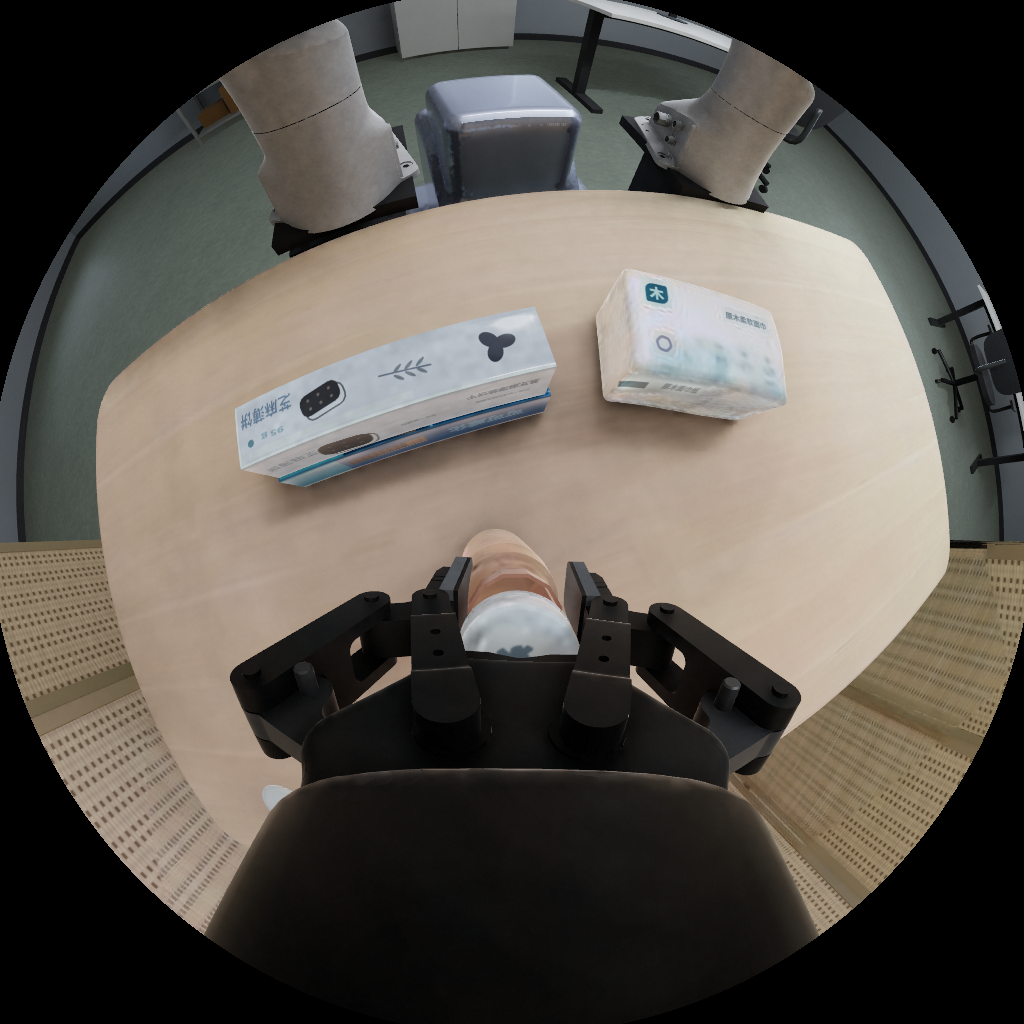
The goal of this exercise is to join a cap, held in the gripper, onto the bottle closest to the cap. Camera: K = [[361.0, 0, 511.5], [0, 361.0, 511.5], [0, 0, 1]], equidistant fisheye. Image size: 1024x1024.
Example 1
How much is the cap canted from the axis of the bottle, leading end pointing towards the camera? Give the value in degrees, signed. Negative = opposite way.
-2

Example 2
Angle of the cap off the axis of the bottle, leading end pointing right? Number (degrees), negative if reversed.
+2

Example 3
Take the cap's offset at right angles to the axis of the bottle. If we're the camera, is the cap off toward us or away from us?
away from us

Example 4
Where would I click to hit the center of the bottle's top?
(515, 619)

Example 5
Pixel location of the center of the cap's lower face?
(516, 646)

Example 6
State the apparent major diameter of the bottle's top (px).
96

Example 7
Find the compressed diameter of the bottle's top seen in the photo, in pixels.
90

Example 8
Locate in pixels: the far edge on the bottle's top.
(525, 663)

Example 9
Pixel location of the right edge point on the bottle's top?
(562, 609)

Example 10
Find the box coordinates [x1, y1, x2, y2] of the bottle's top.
[467, 573, 562, 663]

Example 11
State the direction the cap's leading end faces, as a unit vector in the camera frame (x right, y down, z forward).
[-0.01, 0.05, 1.00]

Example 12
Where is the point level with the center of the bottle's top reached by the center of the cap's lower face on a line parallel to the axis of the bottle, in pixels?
(515, 641)

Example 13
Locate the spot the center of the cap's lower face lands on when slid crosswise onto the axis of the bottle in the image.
(516, 623)
